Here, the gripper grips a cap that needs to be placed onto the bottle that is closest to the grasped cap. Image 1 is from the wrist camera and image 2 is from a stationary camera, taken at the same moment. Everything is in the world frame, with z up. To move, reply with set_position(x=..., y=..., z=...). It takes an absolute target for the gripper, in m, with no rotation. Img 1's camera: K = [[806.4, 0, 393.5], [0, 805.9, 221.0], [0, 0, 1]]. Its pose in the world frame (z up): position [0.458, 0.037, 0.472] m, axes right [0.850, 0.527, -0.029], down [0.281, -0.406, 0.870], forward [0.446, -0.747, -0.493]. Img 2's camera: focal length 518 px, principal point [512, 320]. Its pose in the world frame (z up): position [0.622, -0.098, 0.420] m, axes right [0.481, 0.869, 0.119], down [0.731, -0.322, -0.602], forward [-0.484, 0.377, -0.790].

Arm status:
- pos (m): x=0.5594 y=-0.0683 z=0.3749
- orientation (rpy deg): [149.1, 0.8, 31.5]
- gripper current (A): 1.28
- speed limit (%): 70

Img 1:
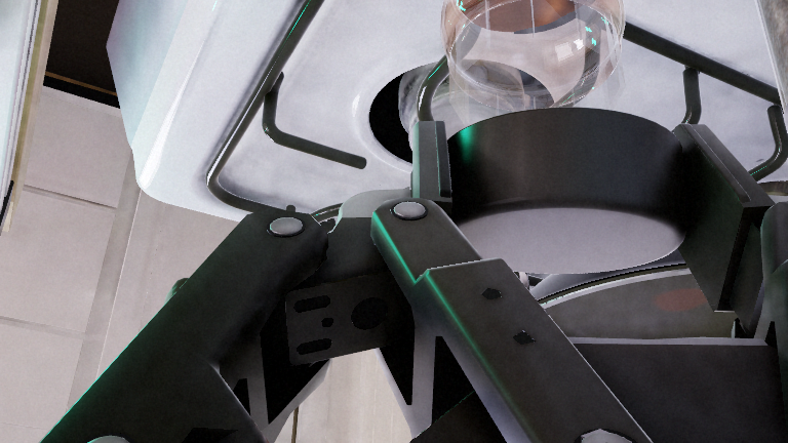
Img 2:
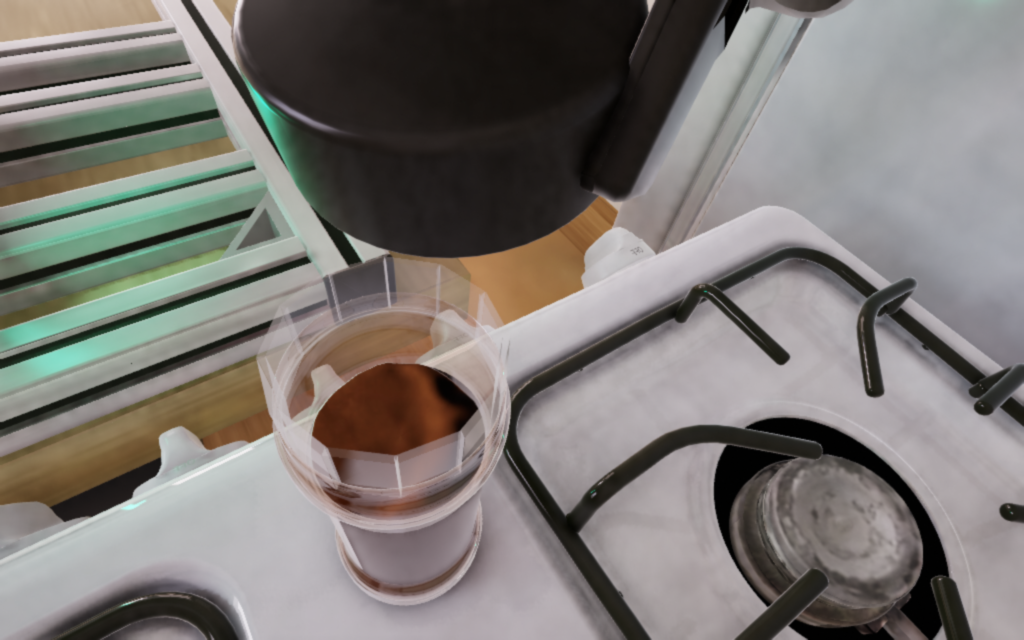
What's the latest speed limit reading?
70%

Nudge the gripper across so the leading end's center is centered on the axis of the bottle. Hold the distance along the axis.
set_position(x=0.5707, y=-0.0855, z=0.3749)
